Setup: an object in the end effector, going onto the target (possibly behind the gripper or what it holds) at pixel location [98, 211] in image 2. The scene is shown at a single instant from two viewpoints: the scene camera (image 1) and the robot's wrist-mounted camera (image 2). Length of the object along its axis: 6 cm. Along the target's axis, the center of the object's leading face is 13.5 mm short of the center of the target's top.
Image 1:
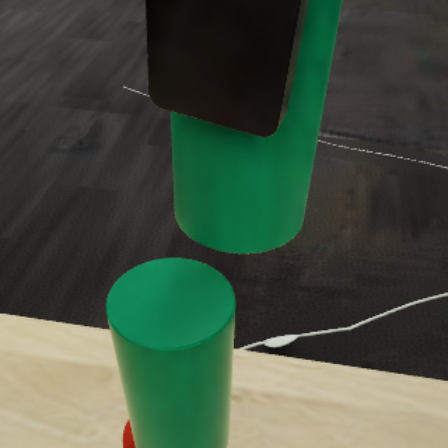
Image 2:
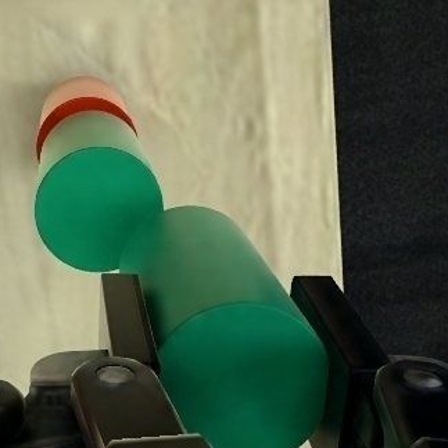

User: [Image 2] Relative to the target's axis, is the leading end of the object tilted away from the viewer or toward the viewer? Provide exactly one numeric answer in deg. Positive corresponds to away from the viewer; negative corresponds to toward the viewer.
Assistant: -1
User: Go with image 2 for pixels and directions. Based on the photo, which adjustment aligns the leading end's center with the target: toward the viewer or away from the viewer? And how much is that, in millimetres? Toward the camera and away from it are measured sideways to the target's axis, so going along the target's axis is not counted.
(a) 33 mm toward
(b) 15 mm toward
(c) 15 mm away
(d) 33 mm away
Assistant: b
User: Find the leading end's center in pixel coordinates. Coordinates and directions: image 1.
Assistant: [239, 213]
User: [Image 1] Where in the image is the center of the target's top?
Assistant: [171, 299]
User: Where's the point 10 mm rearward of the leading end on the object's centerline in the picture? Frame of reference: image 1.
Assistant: [241, 175]
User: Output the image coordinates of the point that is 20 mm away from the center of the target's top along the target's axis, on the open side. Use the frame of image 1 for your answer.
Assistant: [165, 229]
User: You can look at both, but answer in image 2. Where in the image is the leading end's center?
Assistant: [186, 270]
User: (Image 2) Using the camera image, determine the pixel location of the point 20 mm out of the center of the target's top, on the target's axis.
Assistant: [102, 234]
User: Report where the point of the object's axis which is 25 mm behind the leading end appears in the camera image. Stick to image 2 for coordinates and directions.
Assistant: [204, 312]
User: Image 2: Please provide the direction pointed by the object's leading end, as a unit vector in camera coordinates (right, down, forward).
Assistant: [0.01, -0.34, 0.94]
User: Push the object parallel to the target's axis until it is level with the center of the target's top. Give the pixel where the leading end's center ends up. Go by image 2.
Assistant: [179, 253]
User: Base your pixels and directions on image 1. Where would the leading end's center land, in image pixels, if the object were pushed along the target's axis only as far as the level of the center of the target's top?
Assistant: [237, 257]
